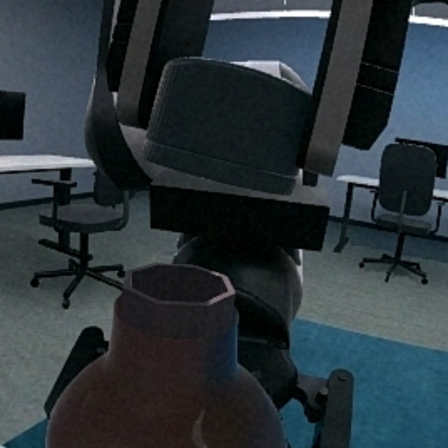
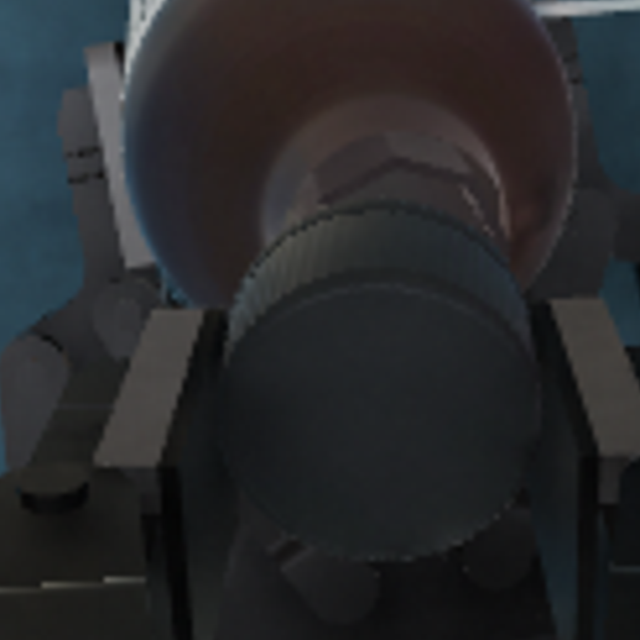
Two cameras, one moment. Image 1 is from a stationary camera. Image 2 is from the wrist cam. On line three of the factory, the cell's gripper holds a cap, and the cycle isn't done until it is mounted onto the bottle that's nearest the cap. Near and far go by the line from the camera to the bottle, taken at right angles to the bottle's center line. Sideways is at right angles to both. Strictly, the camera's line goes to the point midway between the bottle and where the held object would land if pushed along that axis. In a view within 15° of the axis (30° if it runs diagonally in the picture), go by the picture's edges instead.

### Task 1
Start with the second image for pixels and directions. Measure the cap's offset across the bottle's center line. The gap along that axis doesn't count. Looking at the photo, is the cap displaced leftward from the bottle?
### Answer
Yes
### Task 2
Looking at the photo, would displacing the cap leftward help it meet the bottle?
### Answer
No
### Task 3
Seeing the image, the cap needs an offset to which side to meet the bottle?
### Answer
The right
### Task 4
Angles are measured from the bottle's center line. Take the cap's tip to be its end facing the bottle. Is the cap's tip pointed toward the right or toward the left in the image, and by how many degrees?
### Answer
Toward the right, 9°
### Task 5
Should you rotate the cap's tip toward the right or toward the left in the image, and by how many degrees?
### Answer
Toward the left, 9°
